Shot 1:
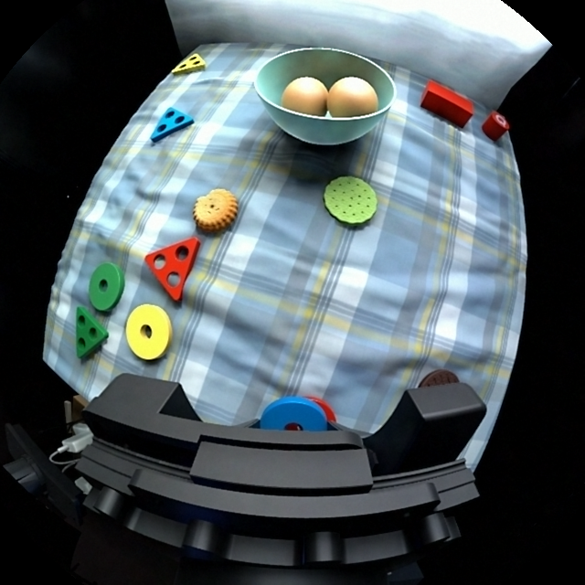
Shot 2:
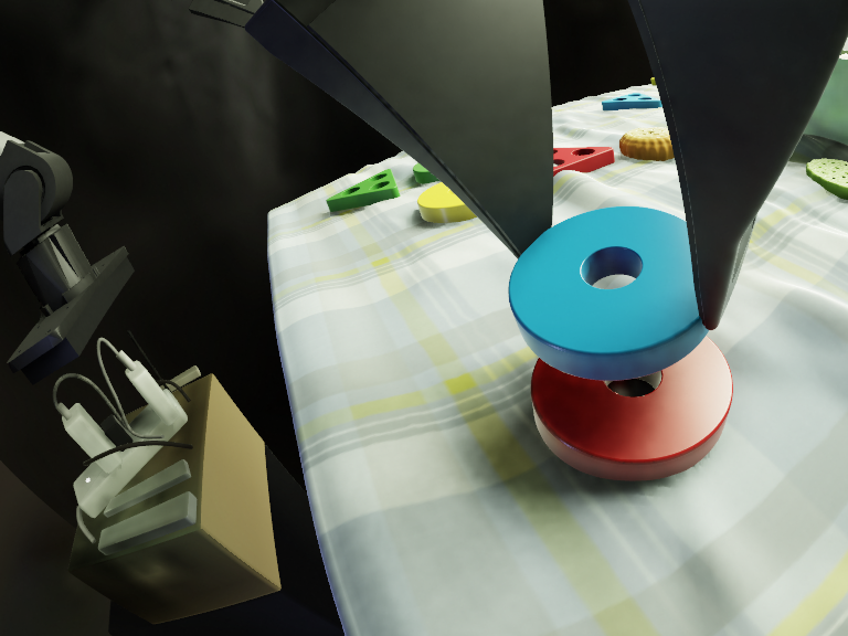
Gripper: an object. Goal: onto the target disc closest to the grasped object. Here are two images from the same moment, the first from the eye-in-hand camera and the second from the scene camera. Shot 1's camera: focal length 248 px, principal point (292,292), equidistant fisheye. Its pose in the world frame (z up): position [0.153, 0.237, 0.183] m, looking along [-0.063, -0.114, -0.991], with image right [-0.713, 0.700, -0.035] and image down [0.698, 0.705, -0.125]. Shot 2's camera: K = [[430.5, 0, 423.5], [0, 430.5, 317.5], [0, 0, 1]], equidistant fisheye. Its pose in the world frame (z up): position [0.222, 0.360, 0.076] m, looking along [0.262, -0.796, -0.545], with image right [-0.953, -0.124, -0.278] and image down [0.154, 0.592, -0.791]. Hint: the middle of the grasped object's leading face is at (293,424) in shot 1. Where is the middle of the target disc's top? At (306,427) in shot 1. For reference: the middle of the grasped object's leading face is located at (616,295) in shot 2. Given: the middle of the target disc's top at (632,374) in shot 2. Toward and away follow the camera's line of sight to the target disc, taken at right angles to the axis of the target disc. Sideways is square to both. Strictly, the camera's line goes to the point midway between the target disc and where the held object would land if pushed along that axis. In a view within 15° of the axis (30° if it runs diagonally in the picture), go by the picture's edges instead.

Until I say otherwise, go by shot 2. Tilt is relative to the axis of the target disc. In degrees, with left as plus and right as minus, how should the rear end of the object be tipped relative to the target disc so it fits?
-5.0°
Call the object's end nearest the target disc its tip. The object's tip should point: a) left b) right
a
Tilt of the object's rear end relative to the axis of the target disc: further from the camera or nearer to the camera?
nearer
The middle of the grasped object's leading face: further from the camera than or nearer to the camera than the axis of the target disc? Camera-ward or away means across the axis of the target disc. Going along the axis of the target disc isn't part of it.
further
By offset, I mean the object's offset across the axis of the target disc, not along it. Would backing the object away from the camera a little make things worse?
Yes
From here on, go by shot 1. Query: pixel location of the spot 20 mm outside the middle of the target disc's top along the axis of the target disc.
(306,438)
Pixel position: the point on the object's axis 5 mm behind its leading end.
(293,428)
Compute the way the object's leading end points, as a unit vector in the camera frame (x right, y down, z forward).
[0.03, -0.06, 1.00]
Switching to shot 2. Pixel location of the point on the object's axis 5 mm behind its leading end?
(613,278)
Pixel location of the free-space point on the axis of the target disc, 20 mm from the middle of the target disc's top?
(634,296)
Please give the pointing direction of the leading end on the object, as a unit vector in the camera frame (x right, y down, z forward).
[0.41, 0.67, 0.61]
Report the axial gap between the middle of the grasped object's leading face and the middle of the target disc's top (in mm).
12.5 mm
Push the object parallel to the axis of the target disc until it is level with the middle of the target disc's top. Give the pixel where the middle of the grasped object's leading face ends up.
(616,339)
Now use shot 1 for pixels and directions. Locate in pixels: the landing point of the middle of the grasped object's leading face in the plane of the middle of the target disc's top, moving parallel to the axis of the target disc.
(294,417)
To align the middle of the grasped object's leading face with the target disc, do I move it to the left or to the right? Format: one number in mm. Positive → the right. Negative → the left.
9.0
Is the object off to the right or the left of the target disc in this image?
The left
